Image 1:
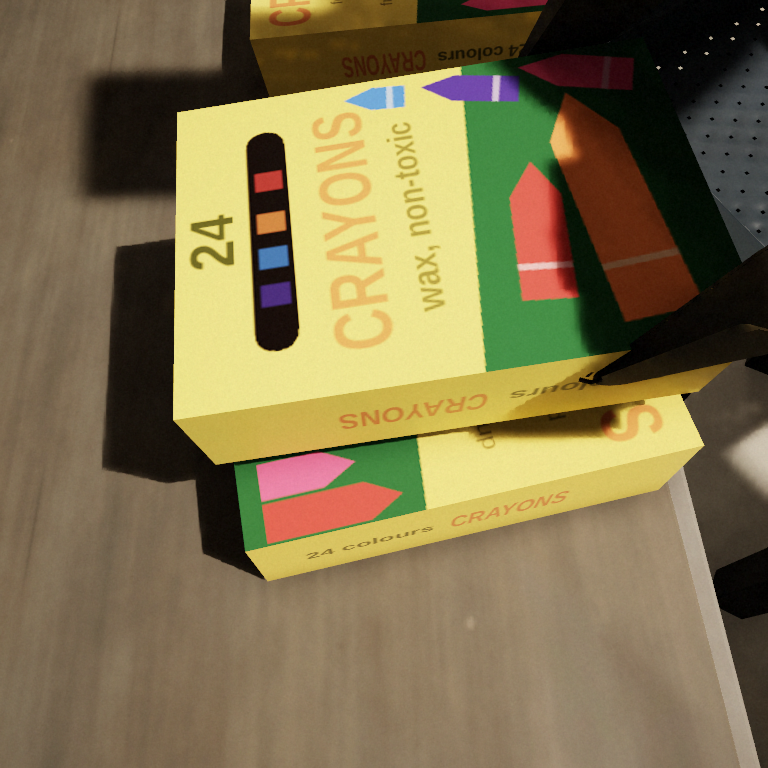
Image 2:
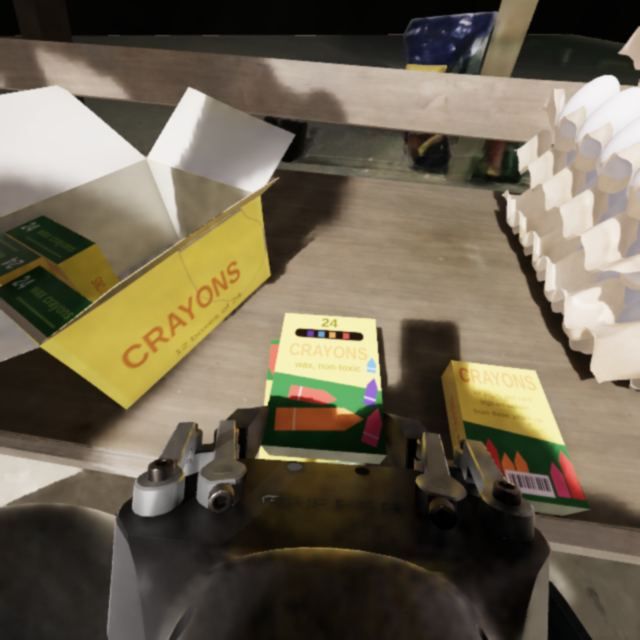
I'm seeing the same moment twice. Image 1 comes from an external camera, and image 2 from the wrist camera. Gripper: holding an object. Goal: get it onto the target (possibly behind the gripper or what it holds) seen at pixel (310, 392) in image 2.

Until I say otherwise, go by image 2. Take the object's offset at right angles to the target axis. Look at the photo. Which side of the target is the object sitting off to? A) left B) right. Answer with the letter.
B
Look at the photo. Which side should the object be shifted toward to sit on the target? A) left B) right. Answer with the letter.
A
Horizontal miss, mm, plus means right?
12 mm
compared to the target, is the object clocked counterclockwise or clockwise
clockwise
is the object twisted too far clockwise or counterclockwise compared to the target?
clockwise
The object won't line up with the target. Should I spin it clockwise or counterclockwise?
Spin it 5° counterclockwise.
